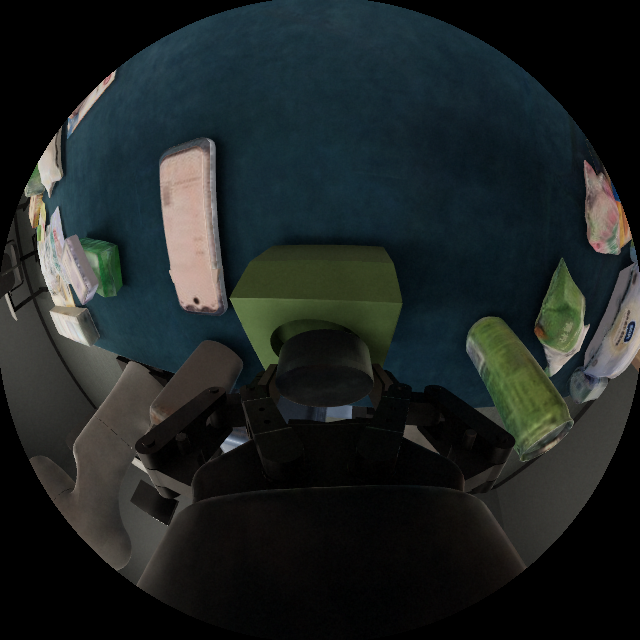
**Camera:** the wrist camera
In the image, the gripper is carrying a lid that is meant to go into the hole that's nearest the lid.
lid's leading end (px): (324, 358)
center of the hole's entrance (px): (317, 350)
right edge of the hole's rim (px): (364, 356)
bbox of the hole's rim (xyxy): [270, 319, 364, 373]
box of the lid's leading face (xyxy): [279, 328, 369, 379]
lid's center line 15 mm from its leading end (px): (324, 377)
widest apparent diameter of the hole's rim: 96 px
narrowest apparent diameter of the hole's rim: 52 px
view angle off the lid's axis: 56°
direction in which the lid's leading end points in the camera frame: [0.00, -0.72, 0.69]
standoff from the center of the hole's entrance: 6.0 mm
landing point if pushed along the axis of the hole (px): (325, 350)
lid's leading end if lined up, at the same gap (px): (316, 358)
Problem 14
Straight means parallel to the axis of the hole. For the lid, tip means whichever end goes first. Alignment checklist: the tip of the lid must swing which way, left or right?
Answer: right
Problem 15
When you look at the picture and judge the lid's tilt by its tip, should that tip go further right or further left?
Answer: The tip should go further right.
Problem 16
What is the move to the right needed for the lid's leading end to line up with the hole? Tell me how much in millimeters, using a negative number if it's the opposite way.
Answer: -5.7
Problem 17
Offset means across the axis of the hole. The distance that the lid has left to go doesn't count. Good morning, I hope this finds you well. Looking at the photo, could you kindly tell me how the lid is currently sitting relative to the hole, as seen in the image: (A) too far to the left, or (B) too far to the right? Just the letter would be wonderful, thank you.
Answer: B
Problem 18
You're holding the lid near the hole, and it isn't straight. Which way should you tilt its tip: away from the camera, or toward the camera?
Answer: toward
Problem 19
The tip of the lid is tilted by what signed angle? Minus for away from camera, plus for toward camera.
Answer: -3°
